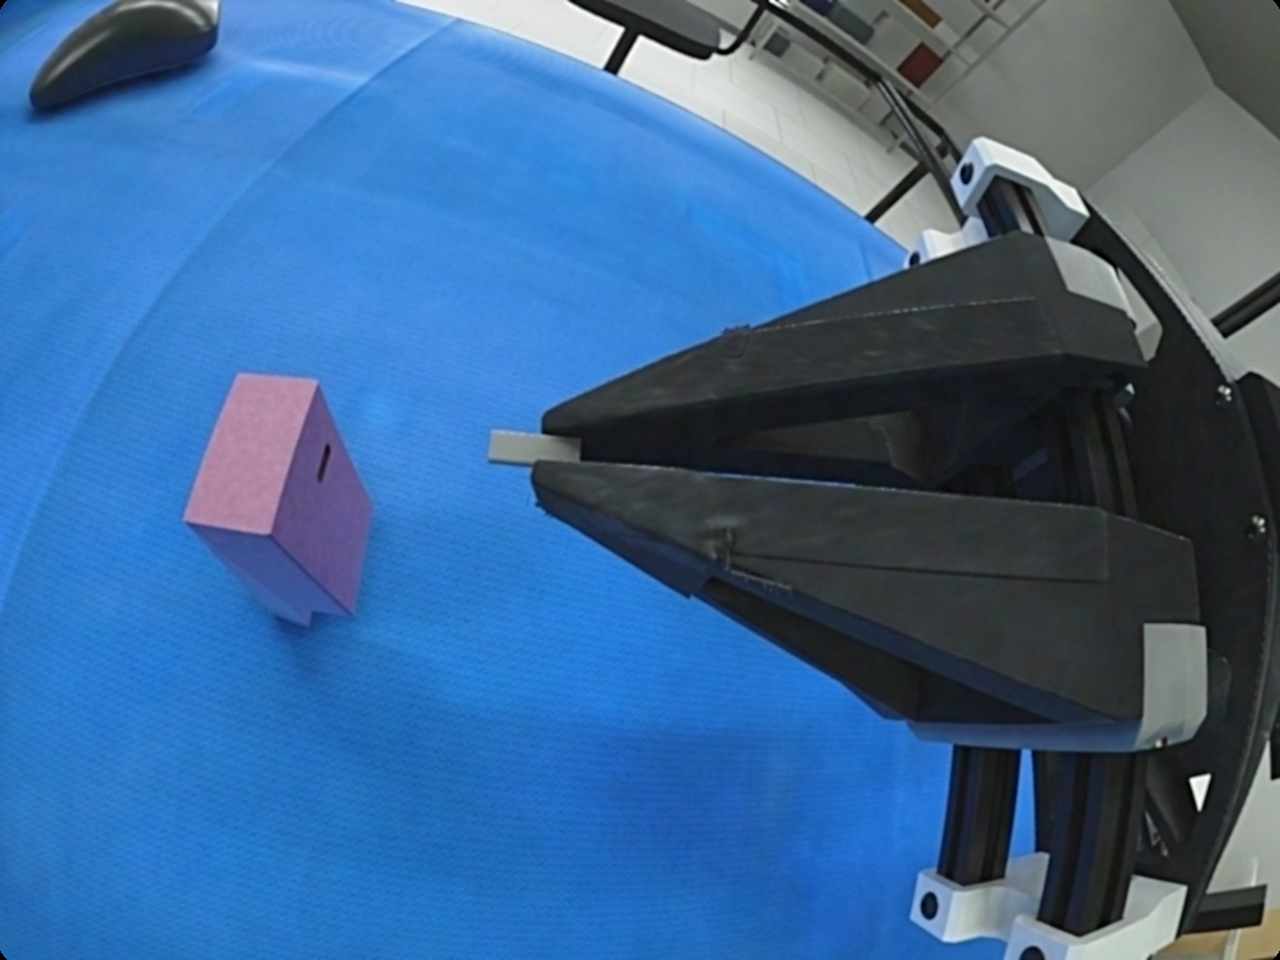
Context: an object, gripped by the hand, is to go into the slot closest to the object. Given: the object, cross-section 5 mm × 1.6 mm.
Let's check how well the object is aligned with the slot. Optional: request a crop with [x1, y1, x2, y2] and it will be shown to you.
[210, 210, 630, 630]
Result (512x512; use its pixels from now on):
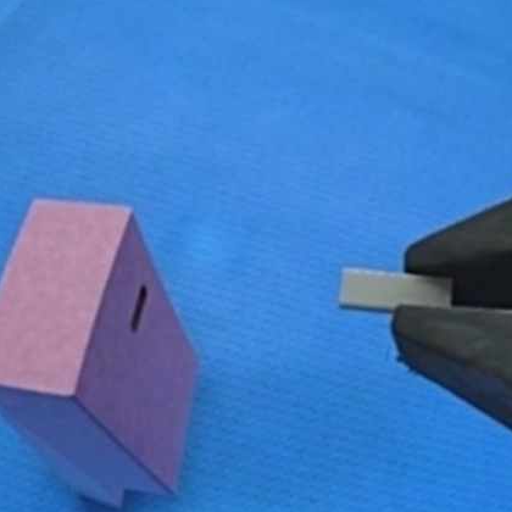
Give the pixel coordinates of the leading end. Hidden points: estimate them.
(342, 288)
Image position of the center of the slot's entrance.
(139, 308)
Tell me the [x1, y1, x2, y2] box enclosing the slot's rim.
[131, 285, 146, 332]
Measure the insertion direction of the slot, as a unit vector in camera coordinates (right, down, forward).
[-0.97, -0.11, -0.20]
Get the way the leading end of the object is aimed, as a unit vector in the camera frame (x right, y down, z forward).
[-0.98, -0.09, -0.18]
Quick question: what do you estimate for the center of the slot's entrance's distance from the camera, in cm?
8.2 cm
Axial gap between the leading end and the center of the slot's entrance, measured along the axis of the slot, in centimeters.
2.38 cm
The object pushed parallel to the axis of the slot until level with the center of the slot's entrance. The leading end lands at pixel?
(155, 268)
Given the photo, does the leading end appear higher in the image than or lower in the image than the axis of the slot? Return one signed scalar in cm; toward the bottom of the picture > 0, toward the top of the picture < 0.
-0.50
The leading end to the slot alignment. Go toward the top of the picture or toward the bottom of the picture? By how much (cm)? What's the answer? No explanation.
0.50 cm down
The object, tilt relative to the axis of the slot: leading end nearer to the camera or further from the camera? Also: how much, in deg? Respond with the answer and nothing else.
1° further
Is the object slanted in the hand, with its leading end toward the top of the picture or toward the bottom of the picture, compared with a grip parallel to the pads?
down
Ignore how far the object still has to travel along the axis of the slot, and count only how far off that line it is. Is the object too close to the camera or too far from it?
Too far
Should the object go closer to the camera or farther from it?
Closer
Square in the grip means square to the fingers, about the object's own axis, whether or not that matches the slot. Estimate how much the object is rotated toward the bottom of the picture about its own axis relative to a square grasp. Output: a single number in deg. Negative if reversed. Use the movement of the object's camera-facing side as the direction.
0
